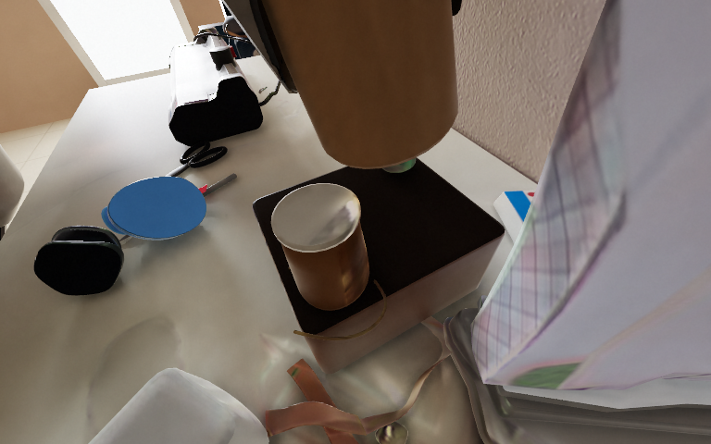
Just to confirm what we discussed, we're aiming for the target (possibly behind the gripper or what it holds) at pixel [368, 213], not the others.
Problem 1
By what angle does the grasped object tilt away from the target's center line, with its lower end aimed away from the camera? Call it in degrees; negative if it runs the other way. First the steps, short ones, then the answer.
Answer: If it were straight, the grasped object would be seen about 62° from end-on
It's seen about 58° from end-on
Its top leans 62 - 58 = 4° nearer to the camera, so its lower end points further from the camera
Answer: 4

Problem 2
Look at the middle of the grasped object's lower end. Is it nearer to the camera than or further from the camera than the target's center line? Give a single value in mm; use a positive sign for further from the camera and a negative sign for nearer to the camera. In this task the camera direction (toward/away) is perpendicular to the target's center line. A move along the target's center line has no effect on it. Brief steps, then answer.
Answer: Lower end at [386, 124], target at [368, 213]
Gap along the axis ≈ 78.6 mm
Pushed straight on, it lands at [384, 226]
Its miss has a component of 12.7 px nearer to the camera
Scale that way ≈ 0.97 px/mm
Offset = 12.7 / 0.97 = 13.1 mm
Answer: -13.1

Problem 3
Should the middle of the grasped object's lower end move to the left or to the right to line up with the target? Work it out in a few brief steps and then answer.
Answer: Lower end at [386, 124], target at [368, 213]
Gap along the axis ≈ 78.6 mm
Pushed straight on, it lands at [384, 226]
Its miss has a component of 16.2 px to the right
Scale that way ≈ 1.35 px/mm
Offset = 16.2 / 1.35 = 12.0 mm
Answer: left
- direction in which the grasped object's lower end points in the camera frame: [0.30, 0.59, 0.75]
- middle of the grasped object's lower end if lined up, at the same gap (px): [364, 114]
